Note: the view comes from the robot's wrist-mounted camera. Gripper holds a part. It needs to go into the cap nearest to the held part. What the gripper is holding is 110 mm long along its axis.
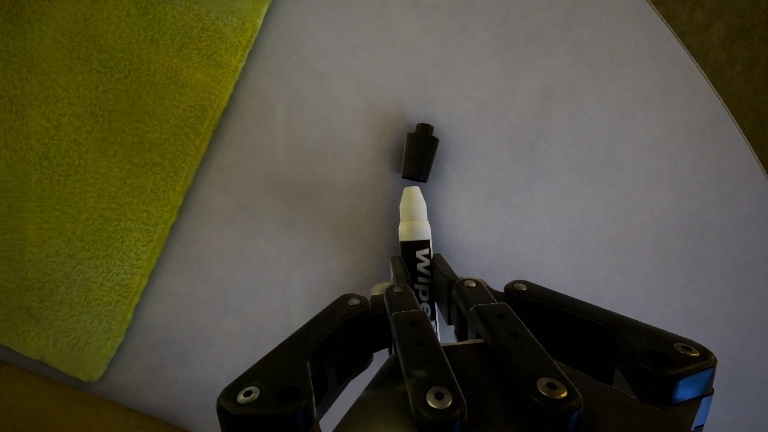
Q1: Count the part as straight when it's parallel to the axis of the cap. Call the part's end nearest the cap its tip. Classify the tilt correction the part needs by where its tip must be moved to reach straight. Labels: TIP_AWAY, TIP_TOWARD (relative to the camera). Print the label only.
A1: TIP_TOWARD

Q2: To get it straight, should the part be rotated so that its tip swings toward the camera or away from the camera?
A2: Toward the camera

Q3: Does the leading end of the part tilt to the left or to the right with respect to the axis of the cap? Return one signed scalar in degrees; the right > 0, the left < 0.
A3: -15.4

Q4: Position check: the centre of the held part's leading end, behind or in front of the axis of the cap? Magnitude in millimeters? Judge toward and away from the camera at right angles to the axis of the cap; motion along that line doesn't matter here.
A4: Can't tell exactly from this view: somewhere between 7 mm in front and 12 mm behind. I'd look again from closer, or from another side.

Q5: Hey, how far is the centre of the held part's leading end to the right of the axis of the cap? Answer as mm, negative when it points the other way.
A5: -1

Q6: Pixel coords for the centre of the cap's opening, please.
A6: (414, 179)

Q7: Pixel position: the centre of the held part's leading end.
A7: (411, 187)

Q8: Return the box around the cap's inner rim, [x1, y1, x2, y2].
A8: [401, 176, 427, 182]

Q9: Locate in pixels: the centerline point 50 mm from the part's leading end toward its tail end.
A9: (417, 280)

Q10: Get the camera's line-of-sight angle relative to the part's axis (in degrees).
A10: 81.0°

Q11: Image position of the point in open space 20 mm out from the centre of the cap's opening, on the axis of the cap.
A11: (407, 214)

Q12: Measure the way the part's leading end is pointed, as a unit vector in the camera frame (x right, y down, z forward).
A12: [-0.06, -1.00, 0.07]

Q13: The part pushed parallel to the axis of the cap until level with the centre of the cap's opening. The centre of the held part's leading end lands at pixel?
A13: (413, 178)
